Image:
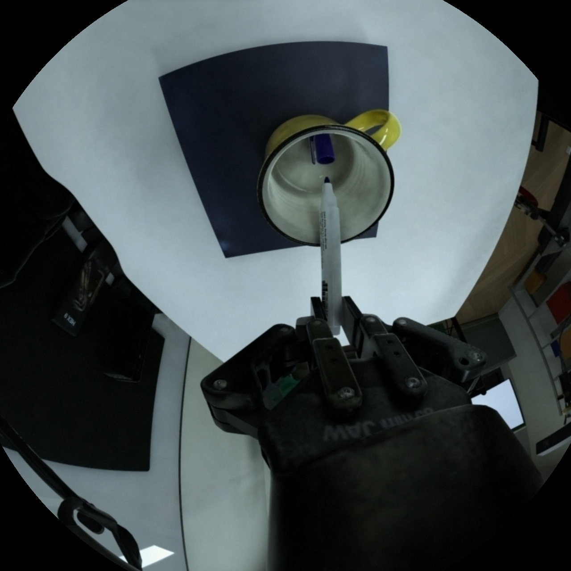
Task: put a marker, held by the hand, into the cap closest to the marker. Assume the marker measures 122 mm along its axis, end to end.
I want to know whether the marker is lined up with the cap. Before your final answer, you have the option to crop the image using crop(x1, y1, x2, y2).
crop(270, 150, 370, 250)
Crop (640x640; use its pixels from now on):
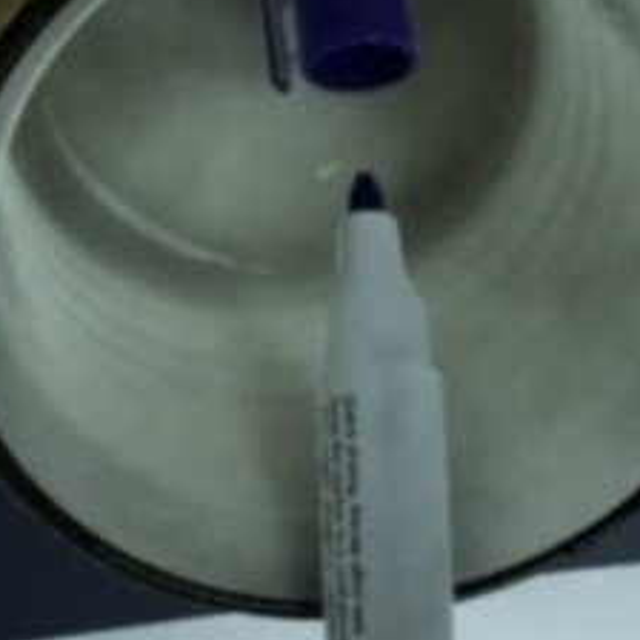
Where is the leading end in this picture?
x=363, y=171
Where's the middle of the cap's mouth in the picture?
x=361, y=67
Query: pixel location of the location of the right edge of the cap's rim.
x=411, y=61
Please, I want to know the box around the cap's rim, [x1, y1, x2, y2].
[310, 43, 411, 90]
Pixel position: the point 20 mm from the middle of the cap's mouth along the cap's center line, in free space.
x=383, y=202
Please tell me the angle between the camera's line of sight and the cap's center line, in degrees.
62°
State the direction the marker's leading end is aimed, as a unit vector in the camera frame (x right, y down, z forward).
[-0.01, -1.00, 0.02]
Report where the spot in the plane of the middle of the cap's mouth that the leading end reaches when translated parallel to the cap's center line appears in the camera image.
x=344, y=57
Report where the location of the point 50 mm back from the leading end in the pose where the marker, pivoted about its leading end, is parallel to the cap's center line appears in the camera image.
x=415, y=559
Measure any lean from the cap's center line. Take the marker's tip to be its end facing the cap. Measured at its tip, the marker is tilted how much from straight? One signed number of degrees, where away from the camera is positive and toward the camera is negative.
+5°
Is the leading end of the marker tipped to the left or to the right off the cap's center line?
right
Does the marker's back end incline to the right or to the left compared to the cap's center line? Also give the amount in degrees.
left, 4°
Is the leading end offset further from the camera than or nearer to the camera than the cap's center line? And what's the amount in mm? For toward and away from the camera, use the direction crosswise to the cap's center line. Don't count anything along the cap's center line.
nearer, 3.5 mm
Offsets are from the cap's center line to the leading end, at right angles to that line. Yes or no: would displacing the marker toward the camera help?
No
